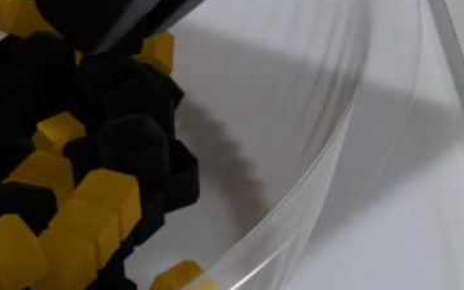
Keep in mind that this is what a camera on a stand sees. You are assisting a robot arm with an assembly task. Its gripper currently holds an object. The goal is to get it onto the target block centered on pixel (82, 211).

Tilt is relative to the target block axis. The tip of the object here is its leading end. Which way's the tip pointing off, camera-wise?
Toward the camera.

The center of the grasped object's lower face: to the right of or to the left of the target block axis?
right

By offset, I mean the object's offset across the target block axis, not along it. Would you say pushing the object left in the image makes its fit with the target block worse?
No

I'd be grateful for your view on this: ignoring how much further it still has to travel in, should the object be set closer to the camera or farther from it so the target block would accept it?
closer

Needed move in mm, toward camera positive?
9.7 mm

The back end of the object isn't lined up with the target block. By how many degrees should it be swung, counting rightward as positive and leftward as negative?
-11°
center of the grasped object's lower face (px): (102, 45)
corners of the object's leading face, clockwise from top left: (56, 38), (107, 29), (149, 51), (98, 62)
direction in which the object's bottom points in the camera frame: [-0.14, 0.85, 0.51]
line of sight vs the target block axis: 52°

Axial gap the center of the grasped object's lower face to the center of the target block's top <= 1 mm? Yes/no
no
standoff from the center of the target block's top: 19.0 mm
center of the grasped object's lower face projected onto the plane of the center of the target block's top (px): (115, 164)
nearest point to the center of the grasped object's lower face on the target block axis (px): (67, 91)
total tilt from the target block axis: 15°
